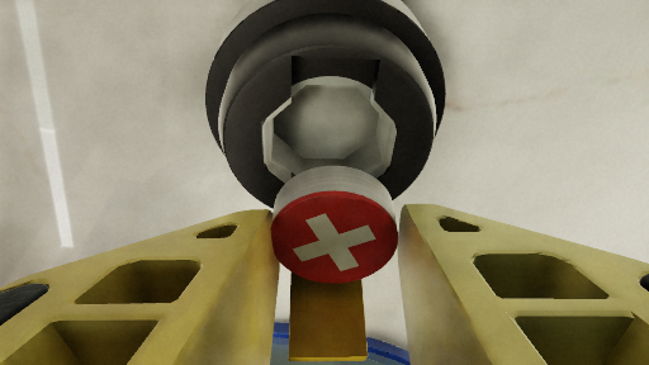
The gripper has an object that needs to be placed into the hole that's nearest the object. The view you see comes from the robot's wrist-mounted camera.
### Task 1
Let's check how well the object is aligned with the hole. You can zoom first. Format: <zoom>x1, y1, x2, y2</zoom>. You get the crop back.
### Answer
<zoom>190, 0, 530, 340</zoom>
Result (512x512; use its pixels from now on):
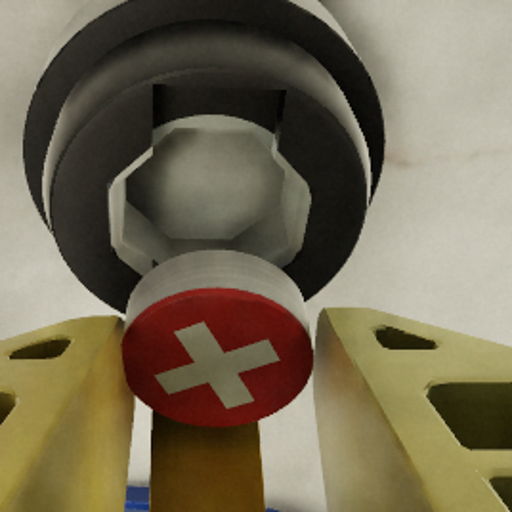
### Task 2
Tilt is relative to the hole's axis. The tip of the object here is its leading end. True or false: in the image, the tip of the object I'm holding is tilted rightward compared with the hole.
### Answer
True
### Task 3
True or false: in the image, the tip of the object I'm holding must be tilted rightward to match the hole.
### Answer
False
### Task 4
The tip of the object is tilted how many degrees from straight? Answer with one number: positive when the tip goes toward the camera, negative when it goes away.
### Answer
-1.8°
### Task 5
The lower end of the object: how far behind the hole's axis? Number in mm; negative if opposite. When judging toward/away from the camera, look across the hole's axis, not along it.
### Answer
8
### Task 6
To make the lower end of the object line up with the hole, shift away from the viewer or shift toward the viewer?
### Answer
Toward
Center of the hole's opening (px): (209, 210)
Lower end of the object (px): (216, 319)
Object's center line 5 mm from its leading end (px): (216, 348)
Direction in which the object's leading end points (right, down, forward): [0.02, -0.62, 0.78]
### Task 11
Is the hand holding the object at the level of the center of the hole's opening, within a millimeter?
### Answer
No
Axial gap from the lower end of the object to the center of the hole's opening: 12 mm
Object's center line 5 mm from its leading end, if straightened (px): (218, 349)
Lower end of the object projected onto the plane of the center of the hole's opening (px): (211, 260)
